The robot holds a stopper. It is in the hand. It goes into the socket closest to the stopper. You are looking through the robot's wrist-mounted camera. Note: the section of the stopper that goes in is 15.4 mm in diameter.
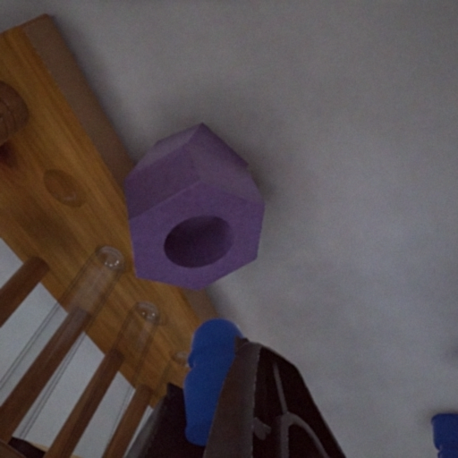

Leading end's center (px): (214, 327)
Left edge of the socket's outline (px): (164, 253)
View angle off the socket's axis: 45.7°

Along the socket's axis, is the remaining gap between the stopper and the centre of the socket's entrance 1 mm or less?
No
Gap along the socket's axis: 2.44 cm
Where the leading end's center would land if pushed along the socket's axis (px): (191, 245)

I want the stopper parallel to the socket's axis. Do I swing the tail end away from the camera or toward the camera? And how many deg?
Toward, 1.7°

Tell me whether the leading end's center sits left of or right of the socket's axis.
Left

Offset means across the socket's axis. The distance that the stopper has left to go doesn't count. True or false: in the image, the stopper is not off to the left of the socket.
False
